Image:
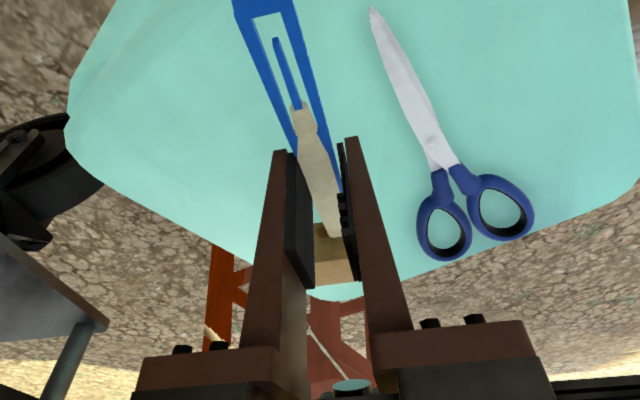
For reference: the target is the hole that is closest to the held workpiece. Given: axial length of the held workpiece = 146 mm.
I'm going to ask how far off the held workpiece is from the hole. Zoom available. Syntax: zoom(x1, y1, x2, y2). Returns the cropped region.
zoom(290, 160, 390, 260)
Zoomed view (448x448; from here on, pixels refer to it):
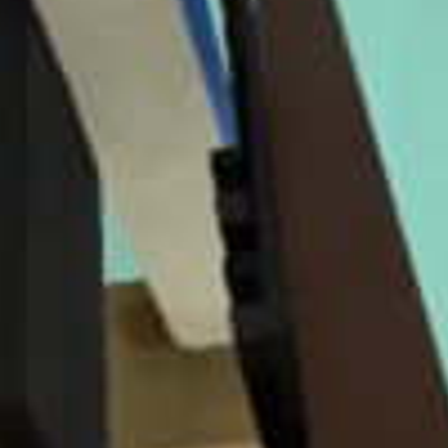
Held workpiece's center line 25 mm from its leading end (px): [201, 241]
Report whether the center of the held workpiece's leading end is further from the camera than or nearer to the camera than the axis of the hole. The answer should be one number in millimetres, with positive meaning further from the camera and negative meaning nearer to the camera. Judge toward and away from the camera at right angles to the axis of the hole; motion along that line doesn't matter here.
-3.3
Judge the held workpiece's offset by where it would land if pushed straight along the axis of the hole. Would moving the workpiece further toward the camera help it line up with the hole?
No
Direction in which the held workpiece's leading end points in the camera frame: [0.18, 0.43, 0.88]
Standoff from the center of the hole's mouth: 2.6 mm
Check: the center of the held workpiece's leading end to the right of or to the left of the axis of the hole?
Right
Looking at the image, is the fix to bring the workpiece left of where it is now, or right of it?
The fix is to bring it left.
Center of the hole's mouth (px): [174, 320]
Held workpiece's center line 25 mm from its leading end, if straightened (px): [221, 219]
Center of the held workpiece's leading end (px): [231, 329]
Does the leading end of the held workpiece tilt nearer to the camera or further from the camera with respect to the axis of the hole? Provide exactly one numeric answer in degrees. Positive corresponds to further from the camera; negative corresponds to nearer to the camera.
5
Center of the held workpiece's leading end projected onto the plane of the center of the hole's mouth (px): [232, 339]
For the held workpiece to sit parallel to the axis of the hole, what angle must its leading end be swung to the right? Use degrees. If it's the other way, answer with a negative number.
-5
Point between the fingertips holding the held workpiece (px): [147, 59]
